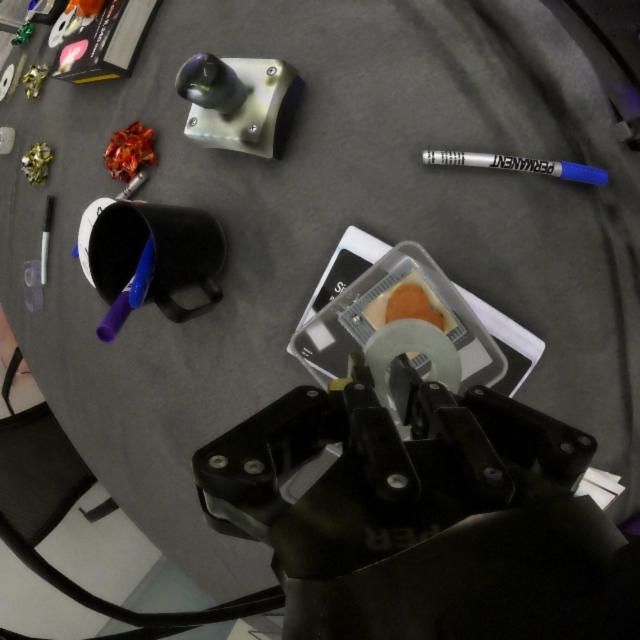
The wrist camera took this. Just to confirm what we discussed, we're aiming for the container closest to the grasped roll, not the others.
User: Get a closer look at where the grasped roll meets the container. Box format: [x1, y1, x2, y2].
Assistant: [220, 130, 570, 480]
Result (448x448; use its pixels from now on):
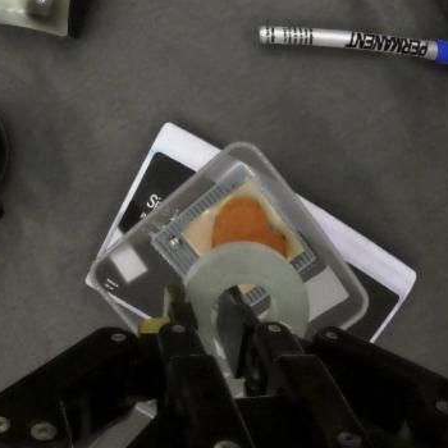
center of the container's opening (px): (228, 291)
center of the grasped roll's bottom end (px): (240, 300)
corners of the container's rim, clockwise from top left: (86, 273), (243, 138), (370, 307), (210, 411)
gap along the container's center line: 3.8 mm
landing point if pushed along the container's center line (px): (240, 297)
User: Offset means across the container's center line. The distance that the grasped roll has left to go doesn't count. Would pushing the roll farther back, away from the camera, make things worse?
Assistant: Yes
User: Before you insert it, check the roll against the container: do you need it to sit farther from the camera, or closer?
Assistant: Closer
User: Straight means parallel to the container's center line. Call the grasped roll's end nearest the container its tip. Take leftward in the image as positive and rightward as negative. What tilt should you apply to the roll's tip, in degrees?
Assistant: -6°
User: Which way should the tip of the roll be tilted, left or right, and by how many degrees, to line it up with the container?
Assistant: Right, 6 degrees
